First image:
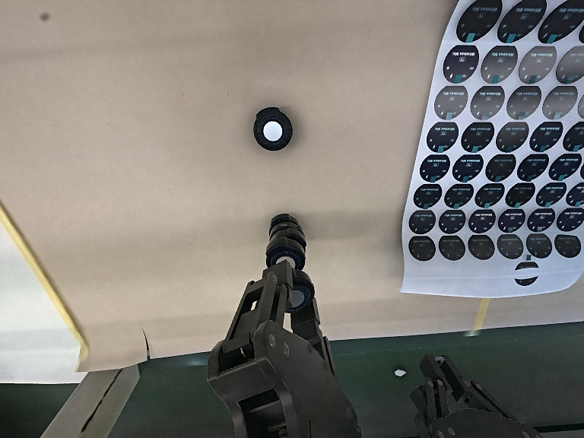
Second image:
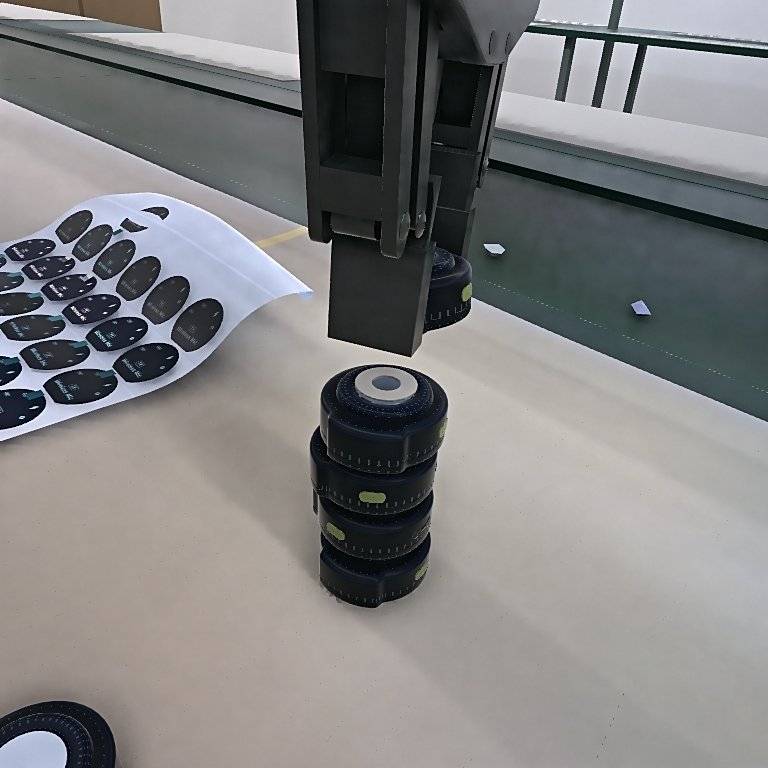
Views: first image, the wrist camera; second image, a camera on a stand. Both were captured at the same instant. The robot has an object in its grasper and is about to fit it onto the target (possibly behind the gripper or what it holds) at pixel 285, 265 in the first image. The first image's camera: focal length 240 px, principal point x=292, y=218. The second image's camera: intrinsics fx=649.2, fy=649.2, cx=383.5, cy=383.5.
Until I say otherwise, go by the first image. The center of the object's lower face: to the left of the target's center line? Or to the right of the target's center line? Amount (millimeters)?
right, 2.7 mm

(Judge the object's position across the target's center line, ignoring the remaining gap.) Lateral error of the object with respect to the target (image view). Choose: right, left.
Right

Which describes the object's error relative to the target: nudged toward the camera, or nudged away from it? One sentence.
It's nudged away from the camera.

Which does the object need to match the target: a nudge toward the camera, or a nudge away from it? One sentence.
It needs a nudge toward the camera.
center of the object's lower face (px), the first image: x=289, y=285
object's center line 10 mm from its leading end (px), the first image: x=292, y=295
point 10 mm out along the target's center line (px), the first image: x=285, y=273
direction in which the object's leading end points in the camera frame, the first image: [-0.17, -0.41, 0.90]
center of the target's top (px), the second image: x=386, y=382
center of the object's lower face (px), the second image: x=403, y=311
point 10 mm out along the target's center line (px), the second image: x=389, y=342
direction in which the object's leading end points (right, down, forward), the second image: [0.05, 0.90, 0.44]
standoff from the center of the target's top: 14.8 mm
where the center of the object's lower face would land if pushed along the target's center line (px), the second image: x=398, y=369
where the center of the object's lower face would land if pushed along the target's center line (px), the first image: x=289, y=272
